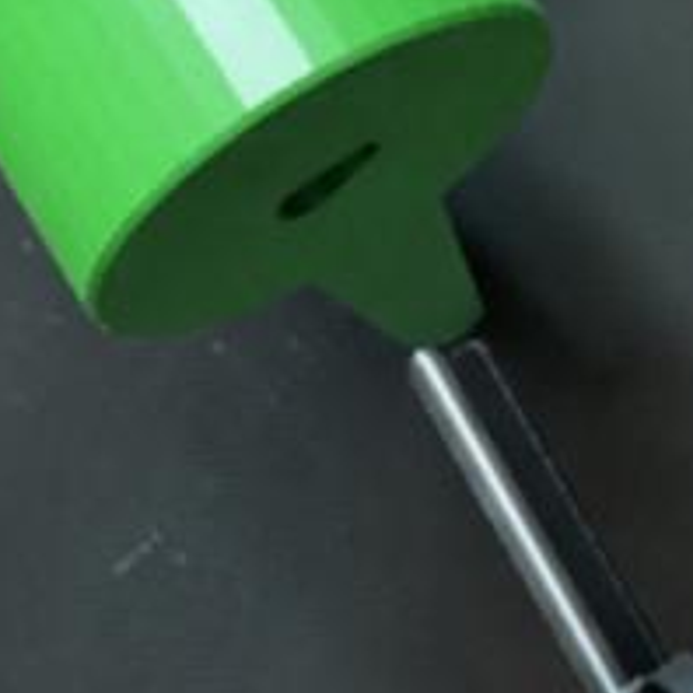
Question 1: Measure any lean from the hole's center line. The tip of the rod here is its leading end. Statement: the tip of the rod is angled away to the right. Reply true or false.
true

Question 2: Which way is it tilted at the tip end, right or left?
right

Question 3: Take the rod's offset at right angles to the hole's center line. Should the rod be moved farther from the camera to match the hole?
Yes

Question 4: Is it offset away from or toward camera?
Toward

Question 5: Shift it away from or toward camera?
Away
